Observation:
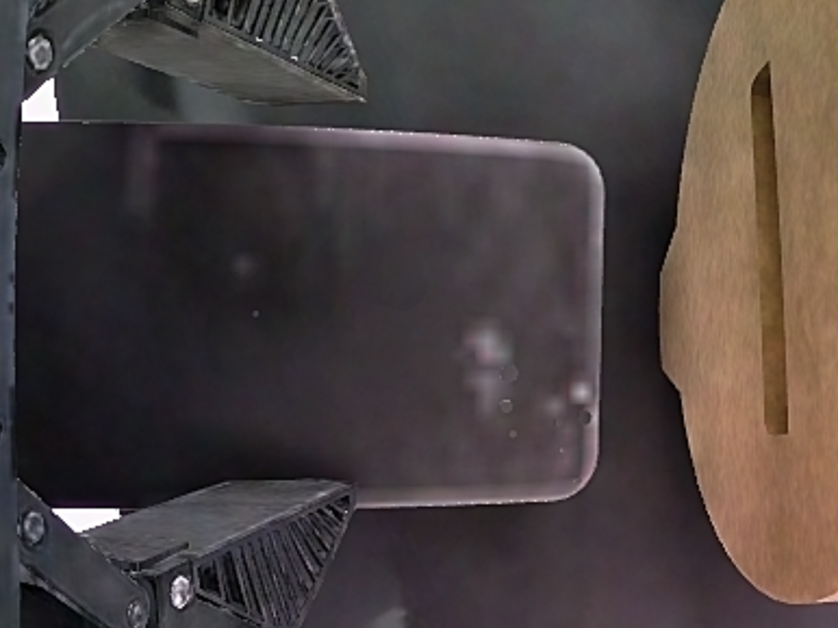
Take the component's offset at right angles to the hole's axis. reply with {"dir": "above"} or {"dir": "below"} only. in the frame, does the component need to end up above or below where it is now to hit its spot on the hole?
{"dir": "above"}
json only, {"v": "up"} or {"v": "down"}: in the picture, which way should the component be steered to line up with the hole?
{"v": "up"}
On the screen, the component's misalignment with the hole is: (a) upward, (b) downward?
(b) downward
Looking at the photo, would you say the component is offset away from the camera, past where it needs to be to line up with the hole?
Yes
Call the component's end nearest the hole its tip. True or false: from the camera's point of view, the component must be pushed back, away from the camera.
False
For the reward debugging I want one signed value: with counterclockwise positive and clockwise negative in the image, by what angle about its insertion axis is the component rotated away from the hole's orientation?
-12.3°
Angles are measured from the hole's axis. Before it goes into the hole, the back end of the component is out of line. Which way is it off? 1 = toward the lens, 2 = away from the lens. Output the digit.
1
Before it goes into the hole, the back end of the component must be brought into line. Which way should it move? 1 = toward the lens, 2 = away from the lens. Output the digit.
2
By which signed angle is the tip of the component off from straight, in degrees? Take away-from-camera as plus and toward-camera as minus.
+8.3°
